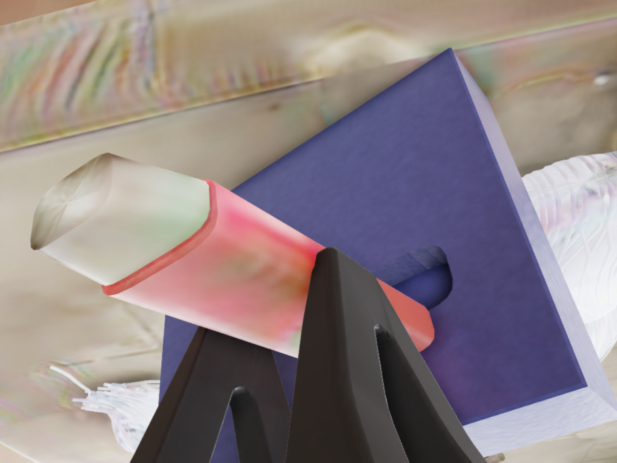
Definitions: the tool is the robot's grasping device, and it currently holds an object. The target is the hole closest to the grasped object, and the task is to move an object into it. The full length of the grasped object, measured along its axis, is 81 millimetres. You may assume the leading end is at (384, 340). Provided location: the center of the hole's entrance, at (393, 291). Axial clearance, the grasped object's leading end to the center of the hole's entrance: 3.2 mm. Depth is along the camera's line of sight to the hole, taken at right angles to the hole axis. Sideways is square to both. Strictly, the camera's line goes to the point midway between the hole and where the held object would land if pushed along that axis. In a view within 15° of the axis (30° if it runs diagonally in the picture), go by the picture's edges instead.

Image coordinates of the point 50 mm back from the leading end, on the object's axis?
(235, 274)
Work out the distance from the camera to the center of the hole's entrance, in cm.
14.3 cm
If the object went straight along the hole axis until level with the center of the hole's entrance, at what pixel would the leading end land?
(391, 345)
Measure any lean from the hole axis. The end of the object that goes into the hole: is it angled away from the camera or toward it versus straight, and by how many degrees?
Away from the camera, 5°
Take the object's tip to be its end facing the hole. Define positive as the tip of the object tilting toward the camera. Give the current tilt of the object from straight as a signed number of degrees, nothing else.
-5
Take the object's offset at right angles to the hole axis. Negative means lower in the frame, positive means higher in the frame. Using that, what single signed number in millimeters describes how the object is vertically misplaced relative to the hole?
-10.9 mm
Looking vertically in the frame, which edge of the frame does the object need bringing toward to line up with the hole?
The top edge
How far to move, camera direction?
8.0 mm away from the camera.
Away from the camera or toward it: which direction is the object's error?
Toward the camera.
